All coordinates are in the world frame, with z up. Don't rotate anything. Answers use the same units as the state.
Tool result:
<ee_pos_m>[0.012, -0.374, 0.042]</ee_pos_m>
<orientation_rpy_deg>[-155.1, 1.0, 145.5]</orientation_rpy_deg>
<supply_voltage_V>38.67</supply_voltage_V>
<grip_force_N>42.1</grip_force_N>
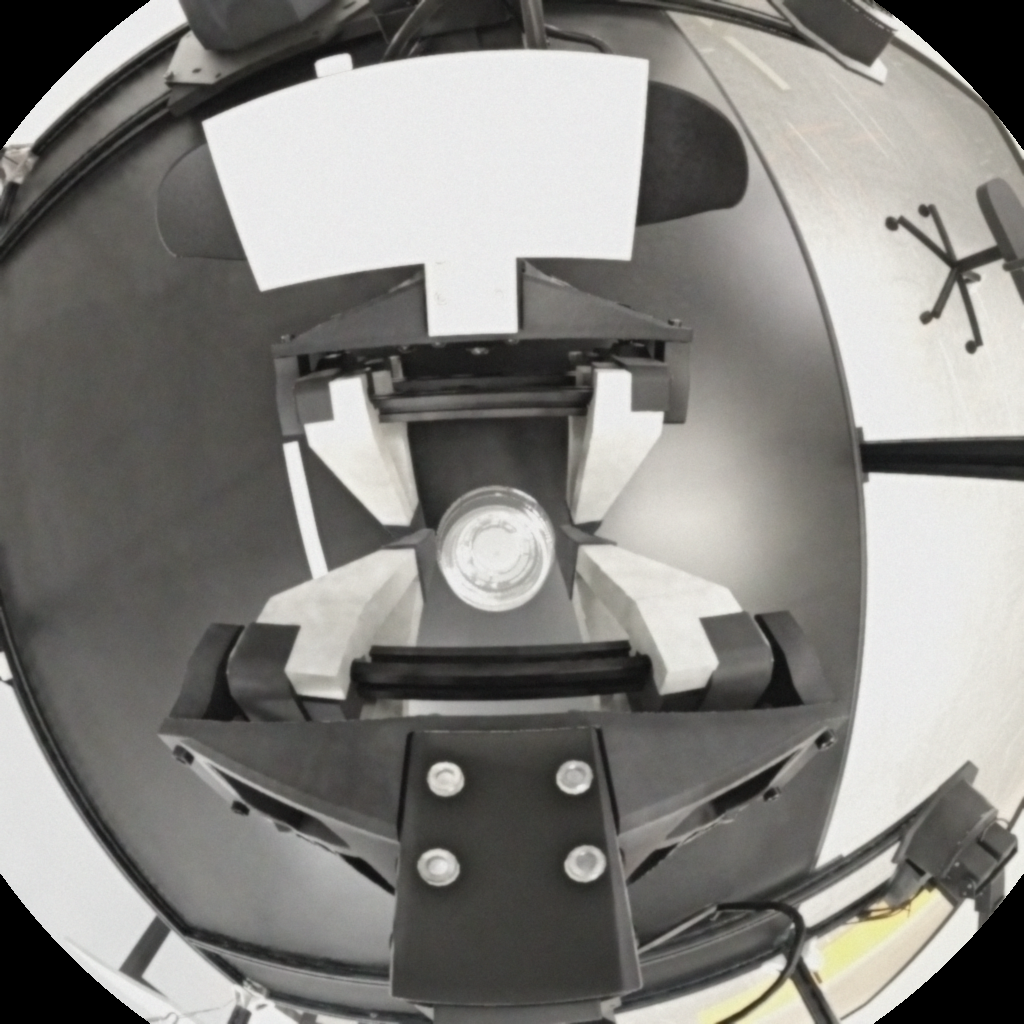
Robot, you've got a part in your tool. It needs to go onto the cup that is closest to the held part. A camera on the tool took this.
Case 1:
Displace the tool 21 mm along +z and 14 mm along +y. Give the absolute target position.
[0.012, -0.360, 0.063]
